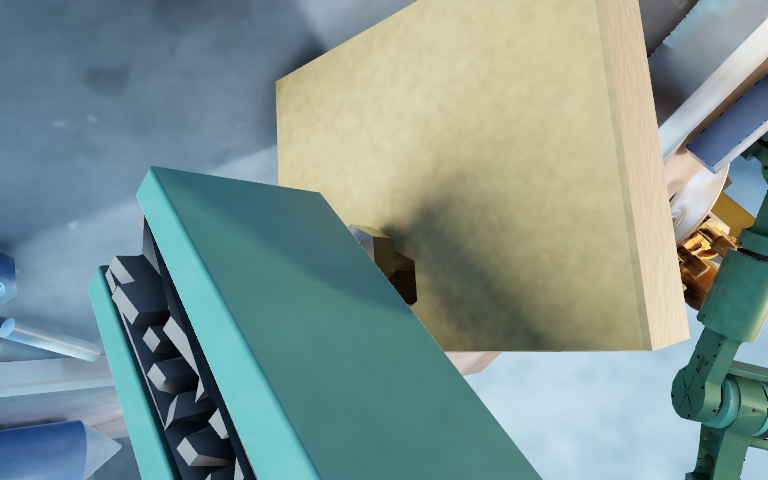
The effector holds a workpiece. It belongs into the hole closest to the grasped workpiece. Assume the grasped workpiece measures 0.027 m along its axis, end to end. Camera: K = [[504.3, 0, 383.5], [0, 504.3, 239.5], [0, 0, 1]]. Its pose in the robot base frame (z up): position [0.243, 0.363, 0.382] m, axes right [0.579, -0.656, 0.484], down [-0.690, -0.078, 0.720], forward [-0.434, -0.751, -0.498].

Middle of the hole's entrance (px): (388, 284)
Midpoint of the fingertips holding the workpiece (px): (216, 242)
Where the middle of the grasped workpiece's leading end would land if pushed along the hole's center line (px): (382, 259)
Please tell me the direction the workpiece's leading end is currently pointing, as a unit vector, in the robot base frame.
[0.00, -1.00, 0.00]
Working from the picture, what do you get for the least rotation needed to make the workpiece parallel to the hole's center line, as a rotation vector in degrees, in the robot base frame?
[0, 0, 0]
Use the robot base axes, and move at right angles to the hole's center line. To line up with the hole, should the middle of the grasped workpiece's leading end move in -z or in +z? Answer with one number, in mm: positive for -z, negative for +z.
-4
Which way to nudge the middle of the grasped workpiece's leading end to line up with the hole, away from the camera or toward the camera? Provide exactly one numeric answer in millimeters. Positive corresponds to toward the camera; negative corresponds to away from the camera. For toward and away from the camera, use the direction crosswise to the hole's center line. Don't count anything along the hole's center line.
2
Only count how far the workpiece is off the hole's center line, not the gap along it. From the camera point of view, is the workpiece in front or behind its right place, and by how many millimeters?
Behind, 2 mm
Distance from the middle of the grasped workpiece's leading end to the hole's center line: 5 mm
